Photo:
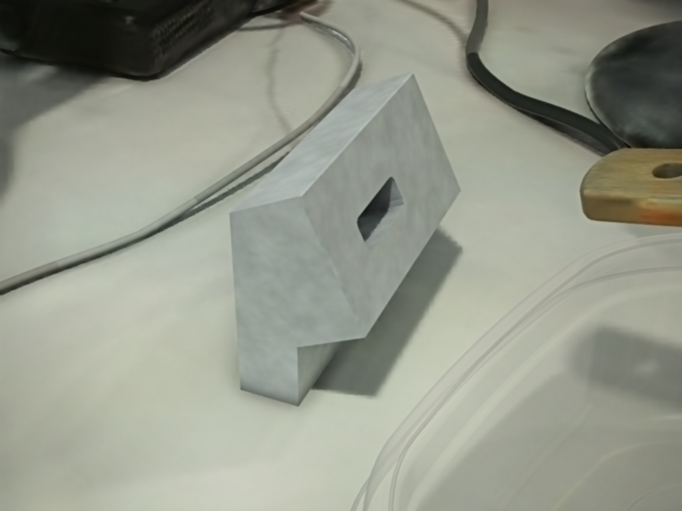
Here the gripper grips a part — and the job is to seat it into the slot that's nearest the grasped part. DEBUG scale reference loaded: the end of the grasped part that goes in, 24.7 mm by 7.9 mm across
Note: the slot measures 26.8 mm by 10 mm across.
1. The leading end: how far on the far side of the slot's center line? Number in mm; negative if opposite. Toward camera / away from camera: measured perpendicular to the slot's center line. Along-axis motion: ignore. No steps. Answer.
-3
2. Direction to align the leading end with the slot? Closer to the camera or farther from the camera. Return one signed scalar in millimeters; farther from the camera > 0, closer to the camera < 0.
+3
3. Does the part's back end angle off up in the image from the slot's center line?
no
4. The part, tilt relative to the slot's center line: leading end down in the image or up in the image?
up
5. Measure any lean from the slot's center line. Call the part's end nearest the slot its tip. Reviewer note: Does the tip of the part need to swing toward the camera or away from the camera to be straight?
The tip needs to swing 5° toward the camera.
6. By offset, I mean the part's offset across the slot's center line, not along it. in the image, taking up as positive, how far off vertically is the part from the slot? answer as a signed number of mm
-3 mm
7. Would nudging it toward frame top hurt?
No
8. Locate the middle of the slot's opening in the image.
(381, 213)
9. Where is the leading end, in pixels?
(588, 182)
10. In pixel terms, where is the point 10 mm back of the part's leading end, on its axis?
(630, 184)
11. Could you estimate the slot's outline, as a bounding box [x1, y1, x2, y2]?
[355, 174, 405, 254]
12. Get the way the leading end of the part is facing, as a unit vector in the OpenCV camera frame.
[-0.81, -0.10, 0.58]
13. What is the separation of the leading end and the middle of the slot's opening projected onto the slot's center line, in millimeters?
57
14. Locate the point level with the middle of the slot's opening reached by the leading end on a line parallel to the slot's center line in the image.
(379, 226)
